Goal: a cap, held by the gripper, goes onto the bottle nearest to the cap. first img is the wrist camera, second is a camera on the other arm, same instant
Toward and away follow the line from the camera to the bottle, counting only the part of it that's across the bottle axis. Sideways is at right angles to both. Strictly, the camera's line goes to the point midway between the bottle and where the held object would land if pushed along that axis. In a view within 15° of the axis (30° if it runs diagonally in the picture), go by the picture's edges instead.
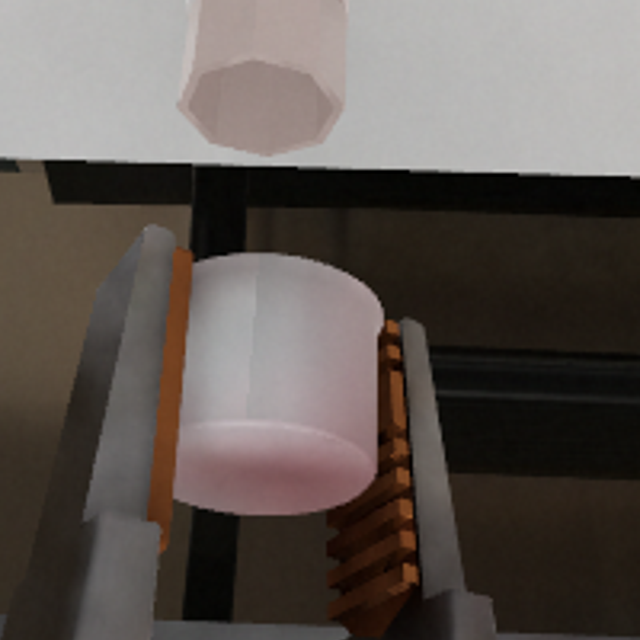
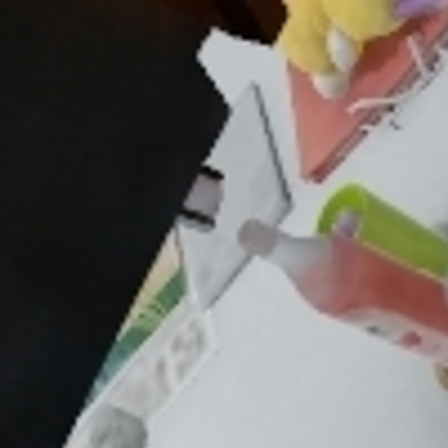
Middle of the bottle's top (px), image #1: [260, 108]
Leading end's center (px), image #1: [267, 318]
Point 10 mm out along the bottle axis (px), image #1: [256, 165]
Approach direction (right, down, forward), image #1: [0.02, -0.86, 0.51]
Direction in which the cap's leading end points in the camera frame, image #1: [0.02, -0.81, 0.58]
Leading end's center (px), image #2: [212, 202]
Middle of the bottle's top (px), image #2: [246, 231]
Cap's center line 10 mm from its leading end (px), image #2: [199, 196]
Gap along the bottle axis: 3.04 cm
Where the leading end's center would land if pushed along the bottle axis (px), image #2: [251, 222]
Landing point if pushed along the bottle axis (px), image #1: [279, 138]
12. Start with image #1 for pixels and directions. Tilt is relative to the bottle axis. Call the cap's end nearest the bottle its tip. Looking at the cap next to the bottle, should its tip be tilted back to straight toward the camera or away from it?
Its tip should be tilted back toward the camera.
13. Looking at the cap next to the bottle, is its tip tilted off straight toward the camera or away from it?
Its tip is tilted off away from the camera.
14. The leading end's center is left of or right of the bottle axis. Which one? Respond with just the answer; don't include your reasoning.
Right
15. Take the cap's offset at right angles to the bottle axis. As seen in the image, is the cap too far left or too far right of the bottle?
Too far right
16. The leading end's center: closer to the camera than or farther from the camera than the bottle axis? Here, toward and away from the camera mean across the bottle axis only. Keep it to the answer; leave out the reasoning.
Farther
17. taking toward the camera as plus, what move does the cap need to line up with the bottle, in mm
+6.9 mm
